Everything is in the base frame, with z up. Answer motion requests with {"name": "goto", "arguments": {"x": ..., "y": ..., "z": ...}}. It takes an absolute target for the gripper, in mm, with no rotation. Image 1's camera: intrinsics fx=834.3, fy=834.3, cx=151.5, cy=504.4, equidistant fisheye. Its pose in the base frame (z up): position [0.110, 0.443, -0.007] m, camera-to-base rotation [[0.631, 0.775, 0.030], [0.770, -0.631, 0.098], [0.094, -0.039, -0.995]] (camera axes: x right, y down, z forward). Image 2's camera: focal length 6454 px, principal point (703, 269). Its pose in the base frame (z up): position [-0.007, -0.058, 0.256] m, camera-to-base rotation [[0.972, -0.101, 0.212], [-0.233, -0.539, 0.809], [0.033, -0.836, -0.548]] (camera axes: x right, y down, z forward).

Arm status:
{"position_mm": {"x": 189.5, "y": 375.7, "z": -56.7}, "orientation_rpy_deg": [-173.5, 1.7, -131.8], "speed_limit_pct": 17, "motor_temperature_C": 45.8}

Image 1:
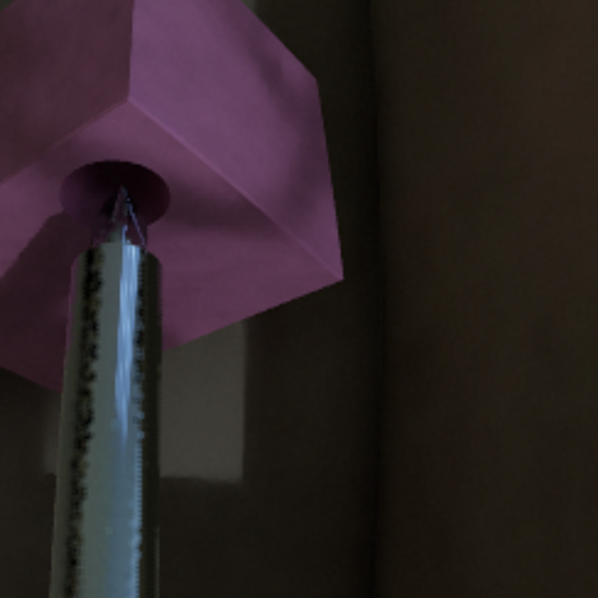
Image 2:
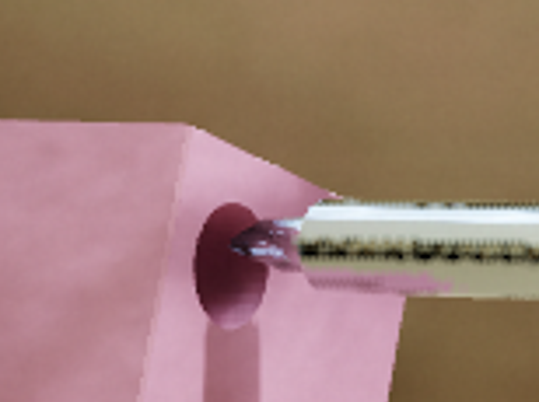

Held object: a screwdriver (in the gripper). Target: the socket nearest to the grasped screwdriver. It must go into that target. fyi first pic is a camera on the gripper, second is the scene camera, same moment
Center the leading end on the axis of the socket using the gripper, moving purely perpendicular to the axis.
{"name": "goto", "arguments": {"x": 189.5, "y": 374.8, "z": -58.7}}
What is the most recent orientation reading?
[-173.5, 1.7, -131.8]
